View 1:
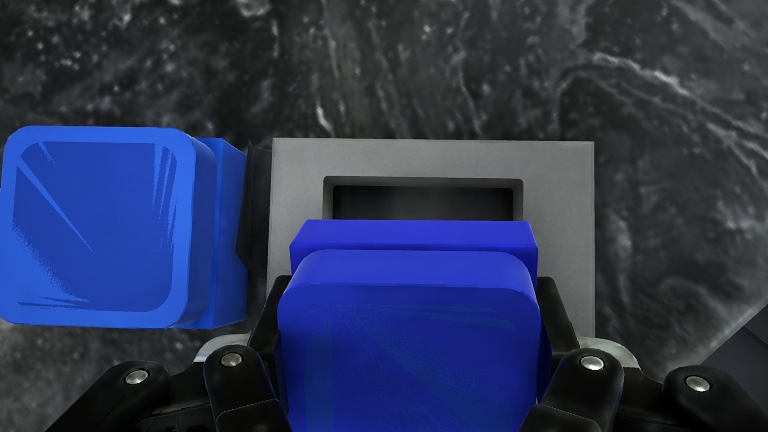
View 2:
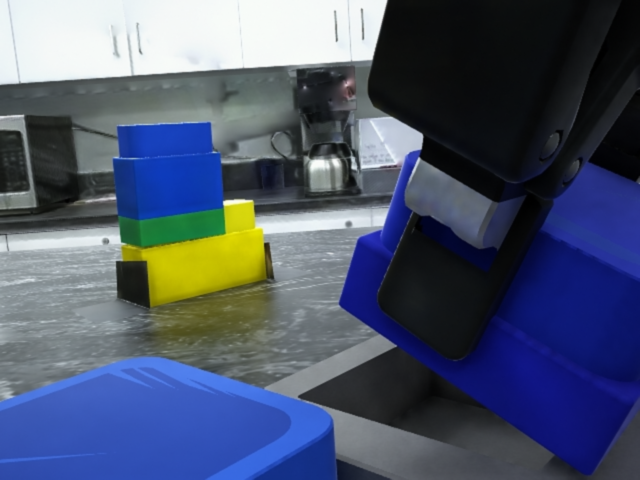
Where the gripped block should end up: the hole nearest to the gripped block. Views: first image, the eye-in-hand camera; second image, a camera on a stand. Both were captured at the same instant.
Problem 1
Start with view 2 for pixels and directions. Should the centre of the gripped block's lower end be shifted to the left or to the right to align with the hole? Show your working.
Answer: Leading end at (512, 333), hole at (469, 381)
Gap along the axis ≈ 15.5 mm
Pushed straight in, it lands at (513, 393)
Its miss has a component of 43.8 px to the right
Scale that way ≈ 4.05 px/mm
Offset = 43.8 / 4.05 = 10.8 mm
So: left

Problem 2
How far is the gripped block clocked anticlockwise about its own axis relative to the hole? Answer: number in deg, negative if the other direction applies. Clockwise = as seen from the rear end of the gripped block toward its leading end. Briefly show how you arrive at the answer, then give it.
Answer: Across its leading end, its midline runs from (409, 271) to (639, 410)
Matched to the hole, that would run from (410, 270) to (638, 411)
So it's rolled about 1° anticlockwise
So: 1

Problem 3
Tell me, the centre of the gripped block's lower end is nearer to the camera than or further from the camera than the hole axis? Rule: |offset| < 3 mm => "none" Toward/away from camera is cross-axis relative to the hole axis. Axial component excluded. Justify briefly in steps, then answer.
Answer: Leading end at (512, 333), hole at (469, 381)
Gap along the axis ≈ 15.5 mm
Pushed straight in, it lands at (513, 393)
Its miss has a component of 10.2 px nearer to the camera
Scale that way ≈ 1.54 px/mm
Offset = 10.2 / 1.54 = 6.6 mm
So: nearer

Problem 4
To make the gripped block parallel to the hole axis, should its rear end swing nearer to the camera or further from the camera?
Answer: further

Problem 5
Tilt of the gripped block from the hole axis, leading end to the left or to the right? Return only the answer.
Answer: left

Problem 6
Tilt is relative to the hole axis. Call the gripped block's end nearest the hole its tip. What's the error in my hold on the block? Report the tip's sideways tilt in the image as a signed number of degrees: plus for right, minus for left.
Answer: -21°
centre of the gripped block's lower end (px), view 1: (416, 320)
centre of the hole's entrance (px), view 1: (420, 277)
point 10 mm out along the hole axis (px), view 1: (420, 277)
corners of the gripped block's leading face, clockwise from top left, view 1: (303, 218), (530, 220), (520, 415), (317, 407)
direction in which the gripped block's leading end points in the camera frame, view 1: [0.10, -0.33, 0.94]
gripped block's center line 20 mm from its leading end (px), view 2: (543, 264)
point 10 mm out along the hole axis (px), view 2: (468, 345)
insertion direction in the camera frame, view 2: [0.06, 0.98, 0.16]
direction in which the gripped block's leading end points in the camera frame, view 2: [-0.23, 0.86, 0.45]
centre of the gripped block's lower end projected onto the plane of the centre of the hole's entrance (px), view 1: (416, 317)
